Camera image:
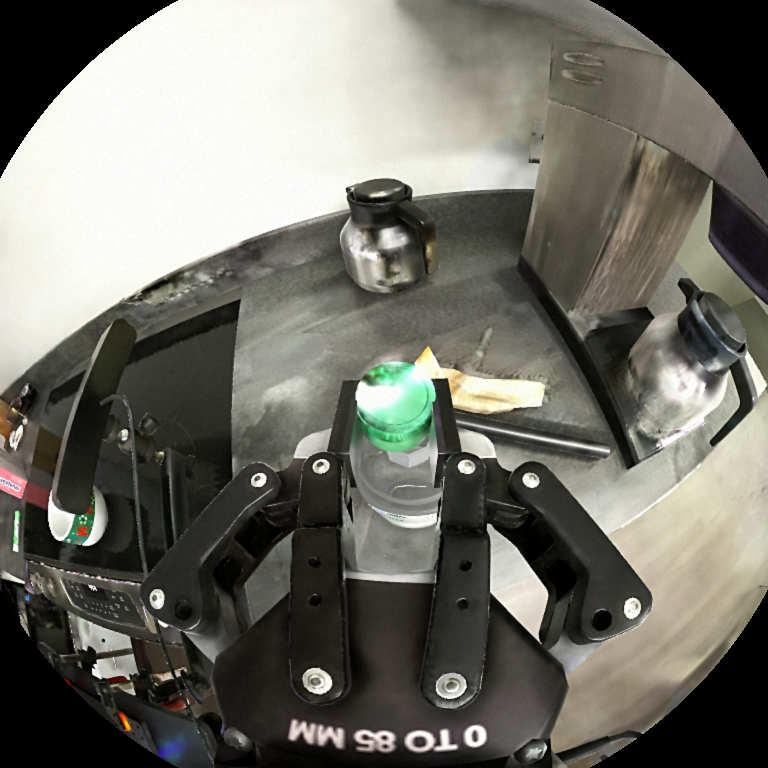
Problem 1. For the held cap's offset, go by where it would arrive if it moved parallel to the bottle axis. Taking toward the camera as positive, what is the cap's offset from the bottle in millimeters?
-3.4 mm
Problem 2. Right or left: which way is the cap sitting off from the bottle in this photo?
left
